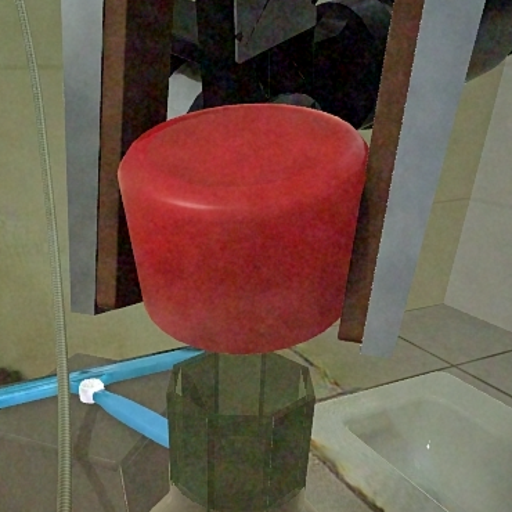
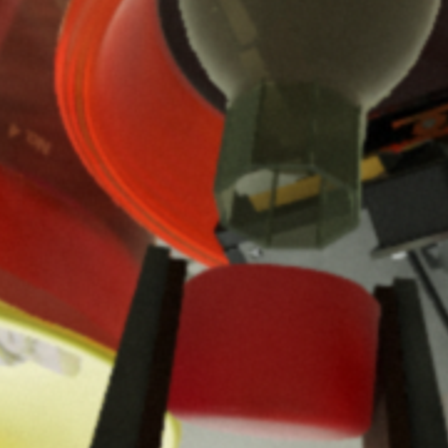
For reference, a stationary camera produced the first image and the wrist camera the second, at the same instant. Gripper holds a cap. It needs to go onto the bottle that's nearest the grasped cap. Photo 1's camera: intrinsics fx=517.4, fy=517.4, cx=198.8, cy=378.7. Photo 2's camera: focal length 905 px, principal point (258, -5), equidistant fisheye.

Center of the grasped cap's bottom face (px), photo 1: (245, 293)
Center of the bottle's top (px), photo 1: (240, 379)
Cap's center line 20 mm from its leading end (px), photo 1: (242, 165)
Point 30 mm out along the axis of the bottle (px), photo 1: (247, 195)
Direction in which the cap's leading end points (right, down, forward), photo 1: [0.09, 0.69, 0.72]
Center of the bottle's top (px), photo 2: (286, 209)
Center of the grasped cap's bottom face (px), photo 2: (281, 289)
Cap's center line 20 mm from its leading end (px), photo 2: (268, 412)
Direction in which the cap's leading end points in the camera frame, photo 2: [0.11, -0.83, 0.55]
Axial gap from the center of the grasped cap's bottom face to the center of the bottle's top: 15.7 mm
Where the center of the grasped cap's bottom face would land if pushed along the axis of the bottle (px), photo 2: (288, 212)
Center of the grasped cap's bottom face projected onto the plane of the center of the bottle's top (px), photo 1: (241, 381)
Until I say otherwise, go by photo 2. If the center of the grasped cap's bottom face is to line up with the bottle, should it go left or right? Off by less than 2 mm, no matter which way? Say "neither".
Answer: neither
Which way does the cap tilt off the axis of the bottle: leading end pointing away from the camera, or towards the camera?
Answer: Towards
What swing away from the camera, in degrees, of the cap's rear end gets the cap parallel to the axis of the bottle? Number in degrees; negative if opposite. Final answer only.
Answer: -18
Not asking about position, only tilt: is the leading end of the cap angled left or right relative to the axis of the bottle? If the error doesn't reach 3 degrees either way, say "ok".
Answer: ok
